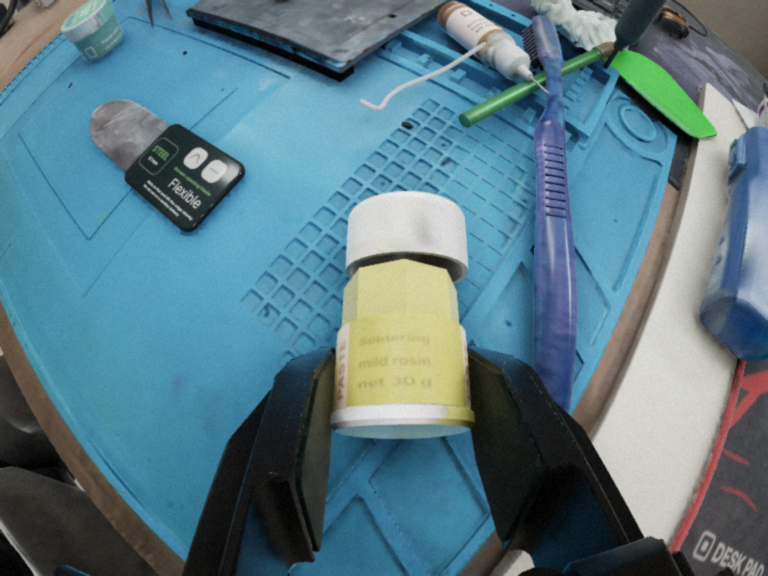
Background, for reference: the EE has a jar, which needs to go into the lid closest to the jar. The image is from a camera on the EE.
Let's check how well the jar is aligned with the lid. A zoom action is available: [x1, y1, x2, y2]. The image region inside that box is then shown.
[260, 170, 600, 510]
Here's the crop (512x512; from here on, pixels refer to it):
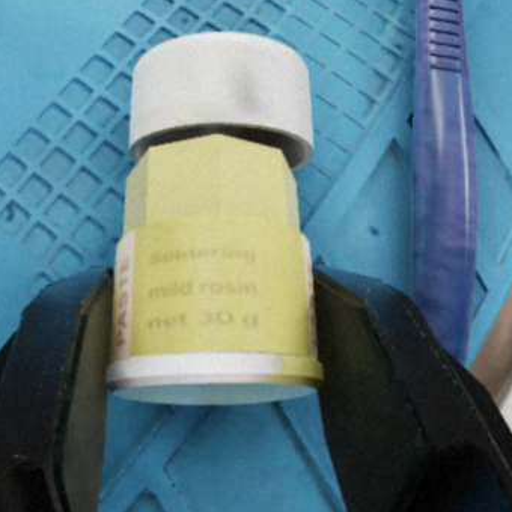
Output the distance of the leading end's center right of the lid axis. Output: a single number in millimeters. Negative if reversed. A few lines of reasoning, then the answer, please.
Leading end at (211, 179), lid at (221, 156)
Gap along the axis ≈ 5.1 mm
Pushed straight in, it lands at (211, 152)
Its miss has a component of 9.5 px left
Scale that way ≈ 5.41 px/mm
Offset = 9.5 / 5.41 = 1.8 mm
Answer: -1.8
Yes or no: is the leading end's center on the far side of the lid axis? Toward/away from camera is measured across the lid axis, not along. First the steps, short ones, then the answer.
Leading end at (211, 179), lid at (221, 156)
Gap along the axis ≈ 5.1 mm
Pushed straight in, it lands at (211, 152)
Its miss has a component of 4.3 px towards the camera
Scale that way ≈ 1.73 px/mm
Offset = 4.3 / 1.73 = 2.5 mm
Answer: No
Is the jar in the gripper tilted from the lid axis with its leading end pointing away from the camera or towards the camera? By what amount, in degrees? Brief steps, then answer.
If it were straight, the jar would be seen about 74° from end-on
It's seen about 62° from end-on
Its rear end leans 74 - 62 = 12° towards the camera, so its leading end points away from the camera
Answer: 12 deg away
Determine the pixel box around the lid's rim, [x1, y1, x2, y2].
[136, 125, 306, 180]
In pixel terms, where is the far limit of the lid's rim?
(220, 180)
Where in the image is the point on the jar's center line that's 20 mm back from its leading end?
(213, 286)
